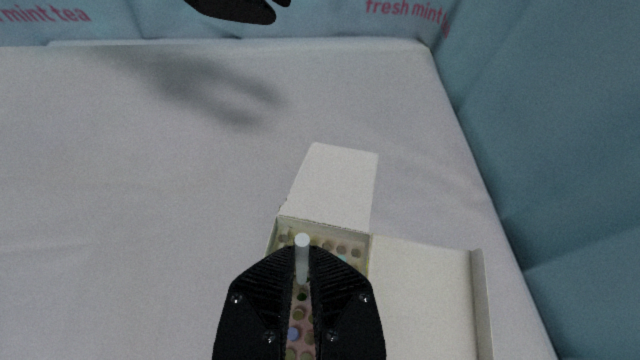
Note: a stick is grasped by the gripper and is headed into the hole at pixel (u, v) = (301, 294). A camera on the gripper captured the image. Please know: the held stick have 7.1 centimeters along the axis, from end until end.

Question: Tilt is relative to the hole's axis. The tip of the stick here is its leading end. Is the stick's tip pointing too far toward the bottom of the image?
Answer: Yes
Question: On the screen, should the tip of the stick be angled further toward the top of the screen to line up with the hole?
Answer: Yes
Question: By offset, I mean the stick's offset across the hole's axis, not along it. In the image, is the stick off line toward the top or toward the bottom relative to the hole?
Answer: Toward the top
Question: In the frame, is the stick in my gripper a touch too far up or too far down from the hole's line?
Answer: up
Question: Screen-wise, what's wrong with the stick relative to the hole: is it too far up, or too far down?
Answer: It's too far up on the screen.
